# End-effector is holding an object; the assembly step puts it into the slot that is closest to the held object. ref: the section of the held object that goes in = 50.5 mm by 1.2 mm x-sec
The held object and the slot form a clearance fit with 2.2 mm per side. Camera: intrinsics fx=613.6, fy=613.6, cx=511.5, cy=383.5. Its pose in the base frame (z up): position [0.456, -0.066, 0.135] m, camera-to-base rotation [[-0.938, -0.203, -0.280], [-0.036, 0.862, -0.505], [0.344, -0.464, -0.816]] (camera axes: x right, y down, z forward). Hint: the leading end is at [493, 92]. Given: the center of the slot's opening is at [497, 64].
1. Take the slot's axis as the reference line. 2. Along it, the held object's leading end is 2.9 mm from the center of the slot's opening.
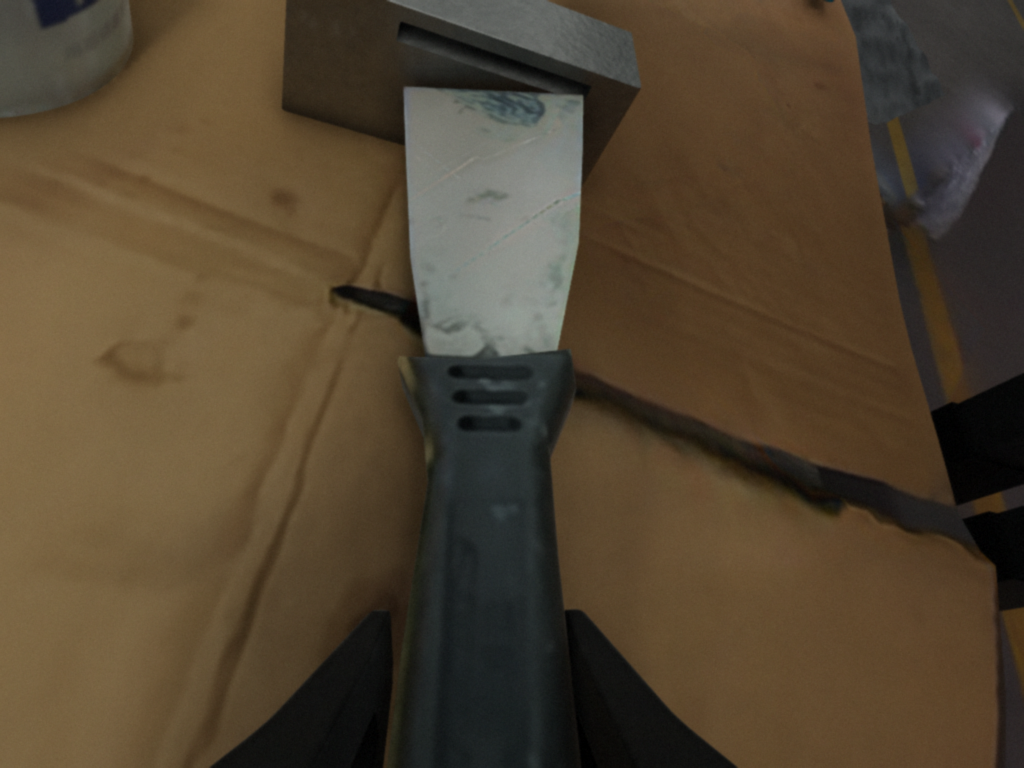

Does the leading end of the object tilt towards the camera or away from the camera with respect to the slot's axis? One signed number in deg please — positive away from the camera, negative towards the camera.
4

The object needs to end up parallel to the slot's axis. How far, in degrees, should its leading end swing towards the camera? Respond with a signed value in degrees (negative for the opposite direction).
4

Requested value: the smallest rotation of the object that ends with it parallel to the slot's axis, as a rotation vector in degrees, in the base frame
[-3, 0, 2]

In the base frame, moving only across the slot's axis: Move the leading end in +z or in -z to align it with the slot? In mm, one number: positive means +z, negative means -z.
6

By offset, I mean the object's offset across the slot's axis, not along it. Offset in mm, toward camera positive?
-6 mm

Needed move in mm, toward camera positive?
6 mm

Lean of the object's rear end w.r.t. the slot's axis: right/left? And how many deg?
0°

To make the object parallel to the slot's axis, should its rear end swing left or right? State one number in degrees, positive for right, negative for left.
0

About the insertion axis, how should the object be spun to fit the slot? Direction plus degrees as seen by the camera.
CW 17°

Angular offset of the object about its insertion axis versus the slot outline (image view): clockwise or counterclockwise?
counterclockwise

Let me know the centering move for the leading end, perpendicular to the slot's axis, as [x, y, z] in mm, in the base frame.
[1.1, 0.1, 6.4]

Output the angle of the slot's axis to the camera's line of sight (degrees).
33

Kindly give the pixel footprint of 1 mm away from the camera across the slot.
3.4

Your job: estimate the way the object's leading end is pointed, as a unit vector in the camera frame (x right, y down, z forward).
[-0.01, -0.84, 0.55]

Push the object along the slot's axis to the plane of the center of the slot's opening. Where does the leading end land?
[493, 85]
